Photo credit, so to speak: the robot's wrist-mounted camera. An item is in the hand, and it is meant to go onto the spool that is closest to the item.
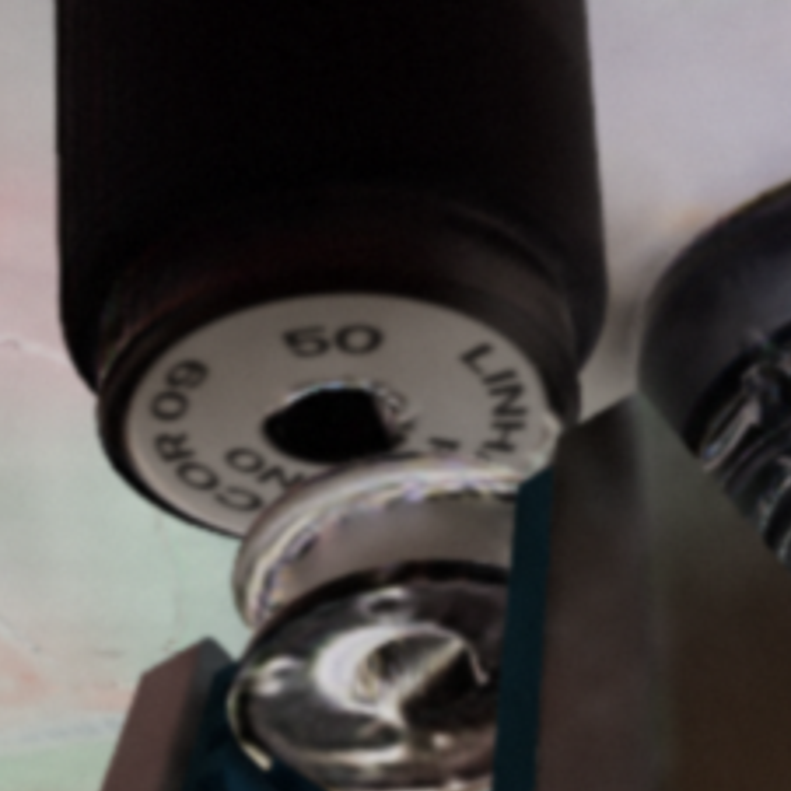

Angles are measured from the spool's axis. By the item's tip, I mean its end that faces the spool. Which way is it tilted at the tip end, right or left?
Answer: left
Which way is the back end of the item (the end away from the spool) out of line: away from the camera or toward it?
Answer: Toward it
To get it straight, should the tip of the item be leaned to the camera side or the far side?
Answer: Lean it 8° to the camera side.
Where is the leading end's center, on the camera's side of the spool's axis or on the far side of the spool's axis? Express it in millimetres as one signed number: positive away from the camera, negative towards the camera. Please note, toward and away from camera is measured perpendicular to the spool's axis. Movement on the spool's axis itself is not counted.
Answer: -1.3
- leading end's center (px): (403,564)
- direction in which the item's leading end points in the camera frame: [-0.07, -0.65, 0.76]
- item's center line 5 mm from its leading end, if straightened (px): (407,638)
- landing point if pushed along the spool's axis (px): (394,409)
